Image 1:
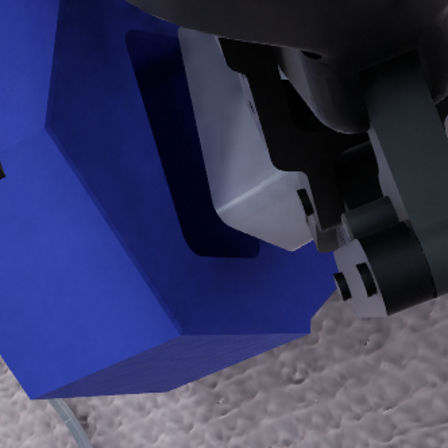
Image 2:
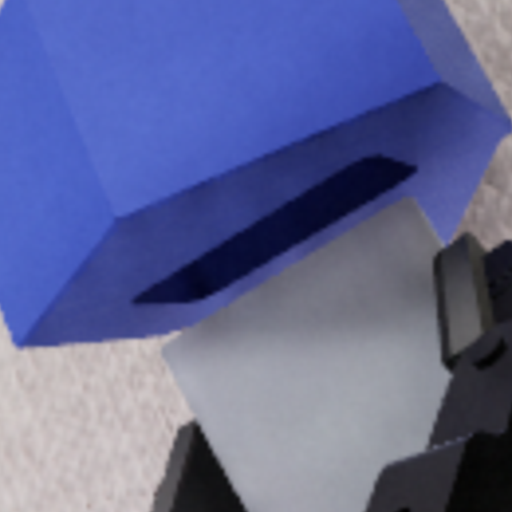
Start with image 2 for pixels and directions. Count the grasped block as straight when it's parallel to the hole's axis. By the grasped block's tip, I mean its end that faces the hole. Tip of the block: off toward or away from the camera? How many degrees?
Away, 3°
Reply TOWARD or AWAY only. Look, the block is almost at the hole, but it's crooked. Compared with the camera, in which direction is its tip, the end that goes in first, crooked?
AWAY
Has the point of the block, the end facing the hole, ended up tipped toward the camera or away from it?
Away from it
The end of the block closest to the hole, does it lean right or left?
It leans left.
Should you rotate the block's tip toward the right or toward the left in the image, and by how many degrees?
Toward the right, 4°
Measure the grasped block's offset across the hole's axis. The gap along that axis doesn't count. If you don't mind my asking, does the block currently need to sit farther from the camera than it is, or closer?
closer
